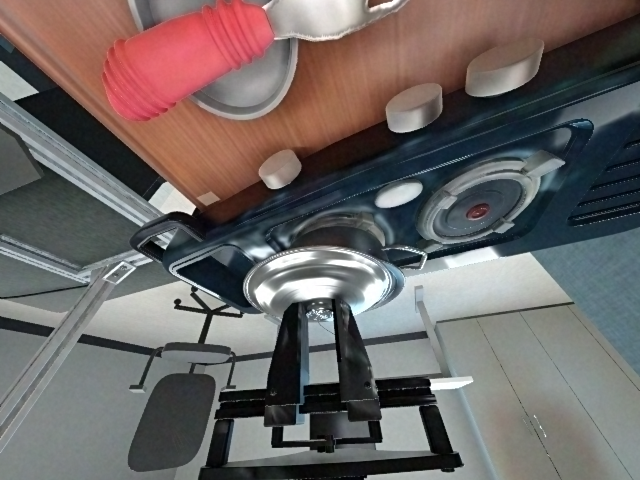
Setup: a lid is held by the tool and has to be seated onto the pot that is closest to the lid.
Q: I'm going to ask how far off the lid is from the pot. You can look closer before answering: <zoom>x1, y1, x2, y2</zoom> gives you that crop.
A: <zoom>120, 50, 450, 380</zoom>
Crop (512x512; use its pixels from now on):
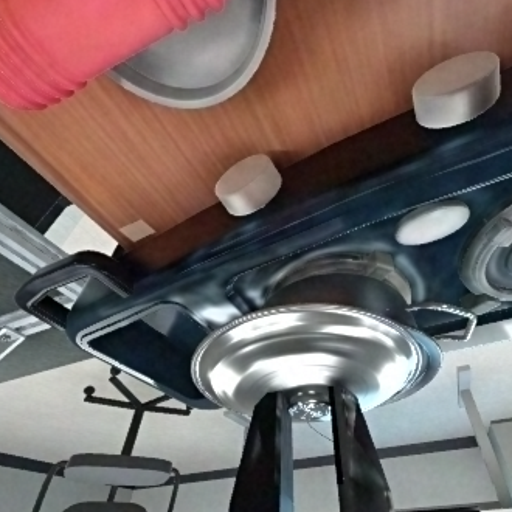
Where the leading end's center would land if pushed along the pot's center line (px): (307, 359)
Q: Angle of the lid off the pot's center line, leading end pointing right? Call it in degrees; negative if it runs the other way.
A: -1
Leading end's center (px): (307, 372)
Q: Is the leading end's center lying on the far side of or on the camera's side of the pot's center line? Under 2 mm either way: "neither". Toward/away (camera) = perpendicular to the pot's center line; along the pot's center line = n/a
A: Camera's side
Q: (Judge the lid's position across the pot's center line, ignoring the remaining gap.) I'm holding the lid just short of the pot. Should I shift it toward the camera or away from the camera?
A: I should shift it away from the camera.
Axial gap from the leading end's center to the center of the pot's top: 6 mm
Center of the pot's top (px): (337, 377)
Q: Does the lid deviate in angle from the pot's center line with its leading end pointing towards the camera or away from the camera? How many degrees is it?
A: Away, 3 degrees
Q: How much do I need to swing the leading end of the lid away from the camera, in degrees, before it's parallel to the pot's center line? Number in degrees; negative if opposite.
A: -3
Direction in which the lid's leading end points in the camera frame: [-0.05, -0.73, 0.68]
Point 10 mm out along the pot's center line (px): (339, 397)
